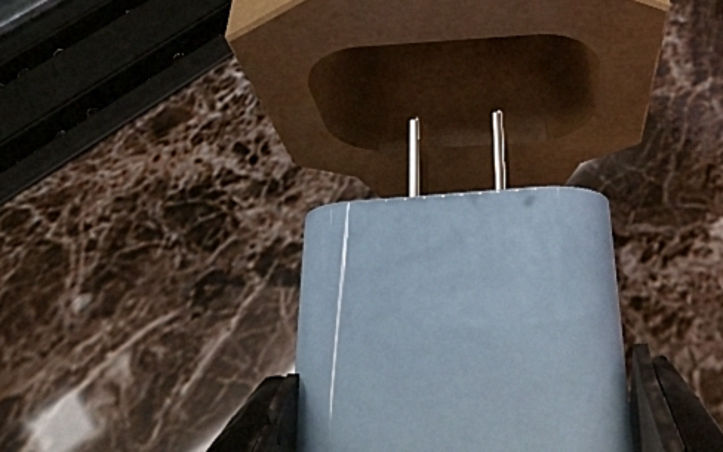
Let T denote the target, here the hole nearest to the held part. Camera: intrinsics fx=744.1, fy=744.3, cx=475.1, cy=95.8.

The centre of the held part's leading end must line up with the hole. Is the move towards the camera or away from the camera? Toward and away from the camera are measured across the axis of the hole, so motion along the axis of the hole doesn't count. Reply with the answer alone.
Towards

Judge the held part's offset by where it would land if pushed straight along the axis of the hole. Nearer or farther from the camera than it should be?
farther

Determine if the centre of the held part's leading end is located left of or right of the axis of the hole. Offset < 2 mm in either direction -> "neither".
neither

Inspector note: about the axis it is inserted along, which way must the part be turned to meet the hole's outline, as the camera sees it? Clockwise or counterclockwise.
clockwise

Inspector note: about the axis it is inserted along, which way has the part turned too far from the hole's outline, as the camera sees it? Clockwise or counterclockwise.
counterclockwise

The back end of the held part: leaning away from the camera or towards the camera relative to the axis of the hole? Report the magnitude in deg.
Away, 11 degrees

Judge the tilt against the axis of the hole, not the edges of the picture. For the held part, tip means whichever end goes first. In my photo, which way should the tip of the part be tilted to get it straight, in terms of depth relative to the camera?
Away from the camera

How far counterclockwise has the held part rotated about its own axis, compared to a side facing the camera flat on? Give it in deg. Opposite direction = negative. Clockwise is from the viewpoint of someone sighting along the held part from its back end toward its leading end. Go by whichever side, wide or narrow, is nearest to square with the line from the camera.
11

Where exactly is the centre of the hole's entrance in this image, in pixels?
x=456, y=98

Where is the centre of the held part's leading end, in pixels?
x=459, y=117

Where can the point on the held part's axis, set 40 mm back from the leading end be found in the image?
x=464, y=398

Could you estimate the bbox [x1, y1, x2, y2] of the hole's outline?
[308, 34, 599, 151]

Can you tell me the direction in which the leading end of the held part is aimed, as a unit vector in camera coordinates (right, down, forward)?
[-0.03, -0.91, 0.41]

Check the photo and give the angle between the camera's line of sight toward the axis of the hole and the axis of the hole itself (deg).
55 degrees

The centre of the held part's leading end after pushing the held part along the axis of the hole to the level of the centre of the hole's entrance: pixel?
x=459, y=104

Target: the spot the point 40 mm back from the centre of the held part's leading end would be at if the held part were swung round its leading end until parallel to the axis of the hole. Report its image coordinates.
x=465, y=389
